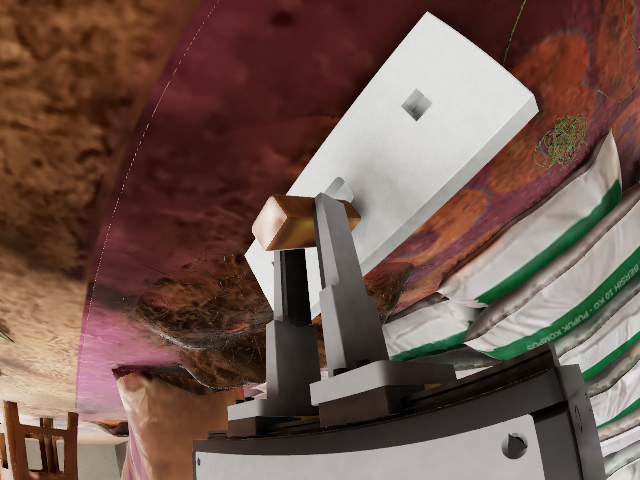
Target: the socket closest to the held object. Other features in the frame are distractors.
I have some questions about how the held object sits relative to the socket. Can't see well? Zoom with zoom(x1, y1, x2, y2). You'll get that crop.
zoom(210, 150, 380, 320)
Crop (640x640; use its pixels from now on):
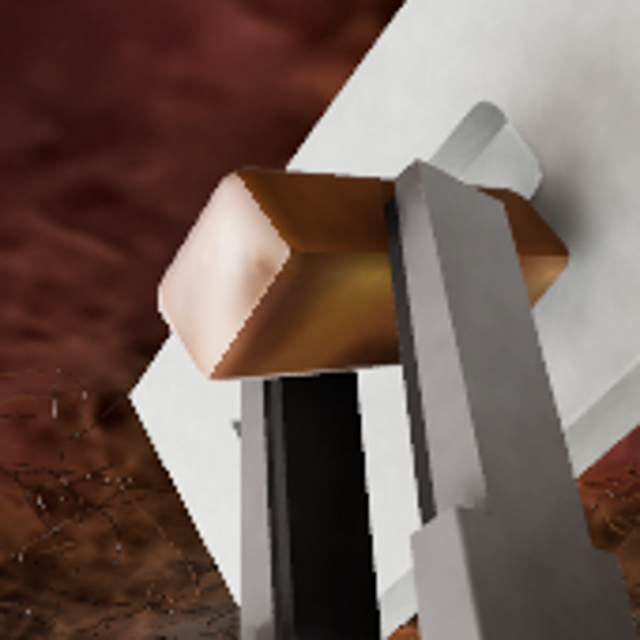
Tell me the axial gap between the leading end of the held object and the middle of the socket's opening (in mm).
2.4 mm
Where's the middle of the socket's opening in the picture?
[470, 186]
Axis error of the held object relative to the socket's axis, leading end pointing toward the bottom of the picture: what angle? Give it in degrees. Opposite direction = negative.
4
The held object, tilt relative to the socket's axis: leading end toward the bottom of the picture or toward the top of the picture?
down
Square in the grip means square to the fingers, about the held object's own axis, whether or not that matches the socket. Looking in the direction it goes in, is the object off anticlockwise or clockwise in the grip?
anticlockwise
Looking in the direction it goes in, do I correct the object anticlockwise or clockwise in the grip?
clockwise
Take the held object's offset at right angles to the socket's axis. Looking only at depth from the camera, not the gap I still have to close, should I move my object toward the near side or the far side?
Toward the far side.
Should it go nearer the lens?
No
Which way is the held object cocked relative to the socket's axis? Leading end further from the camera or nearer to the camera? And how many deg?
further, 2°
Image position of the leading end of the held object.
[509, 274]
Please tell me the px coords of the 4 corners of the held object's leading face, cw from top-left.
[522, 187], [581, 256], [495, 359], [442, 290]
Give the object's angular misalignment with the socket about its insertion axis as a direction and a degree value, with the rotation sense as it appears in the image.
anticlockwise 6 deg
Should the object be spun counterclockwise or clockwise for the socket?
Clockwise
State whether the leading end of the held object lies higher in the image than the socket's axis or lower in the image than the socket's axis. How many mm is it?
lower, 12.8 mm
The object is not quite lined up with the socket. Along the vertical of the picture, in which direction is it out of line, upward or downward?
Downward
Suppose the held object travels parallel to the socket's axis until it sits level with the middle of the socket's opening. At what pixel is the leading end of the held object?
[519, 272]
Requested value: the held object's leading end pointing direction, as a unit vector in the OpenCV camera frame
[0.65, -0.05, 0.76]
